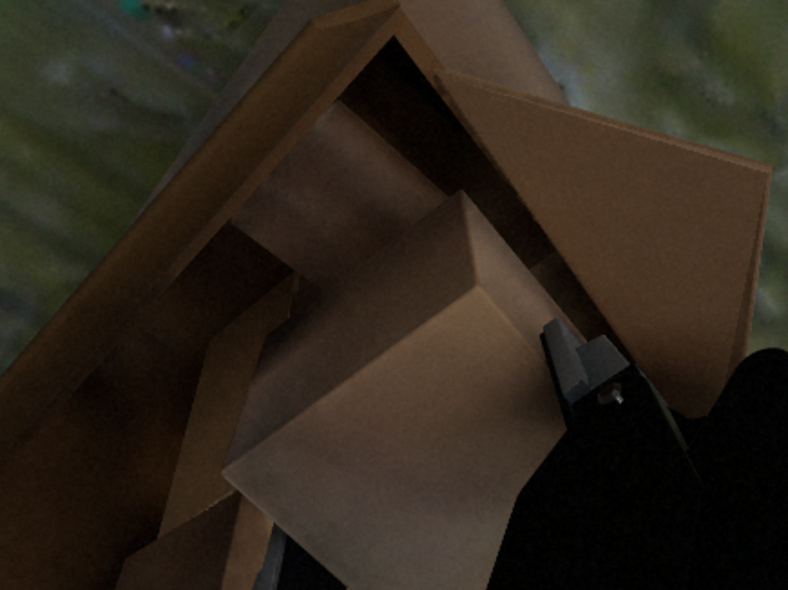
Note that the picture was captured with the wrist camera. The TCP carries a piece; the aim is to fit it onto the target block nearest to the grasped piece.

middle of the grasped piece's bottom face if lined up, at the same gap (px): (322, 373)
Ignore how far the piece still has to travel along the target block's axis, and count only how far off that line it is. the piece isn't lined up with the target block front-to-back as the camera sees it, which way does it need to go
back, away from the camera
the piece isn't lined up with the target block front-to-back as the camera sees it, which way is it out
forward, toward the camera
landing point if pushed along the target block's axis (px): (428, 187)
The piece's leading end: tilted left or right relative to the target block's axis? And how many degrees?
1 degree right
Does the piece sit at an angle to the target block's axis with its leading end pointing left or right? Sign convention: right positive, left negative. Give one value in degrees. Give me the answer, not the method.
+1
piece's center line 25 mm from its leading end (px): (439, 400)
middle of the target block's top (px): (338, 210)
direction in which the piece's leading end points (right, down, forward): [-0.08, -0.38, 0.92]
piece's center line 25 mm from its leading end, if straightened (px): (439, 421)
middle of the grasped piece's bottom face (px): (436, 346)
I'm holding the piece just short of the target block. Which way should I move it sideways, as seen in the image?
Left.
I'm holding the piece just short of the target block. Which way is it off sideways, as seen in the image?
Right.
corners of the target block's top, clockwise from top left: (211, 211), (338, 96), (462, 208), (339, 305)
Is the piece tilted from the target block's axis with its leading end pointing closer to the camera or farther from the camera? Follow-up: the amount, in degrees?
14 degrees farther
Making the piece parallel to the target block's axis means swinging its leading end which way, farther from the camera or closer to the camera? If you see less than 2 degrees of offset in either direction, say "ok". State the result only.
closer
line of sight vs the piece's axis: 28 degrees
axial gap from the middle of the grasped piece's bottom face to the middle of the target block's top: 75 mm
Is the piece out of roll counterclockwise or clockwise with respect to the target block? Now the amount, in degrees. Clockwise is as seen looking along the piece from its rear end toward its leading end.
5 degrees clockwise
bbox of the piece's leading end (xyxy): [264, 187, 600, 484]
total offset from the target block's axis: 30 mm
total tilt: 14 degrees
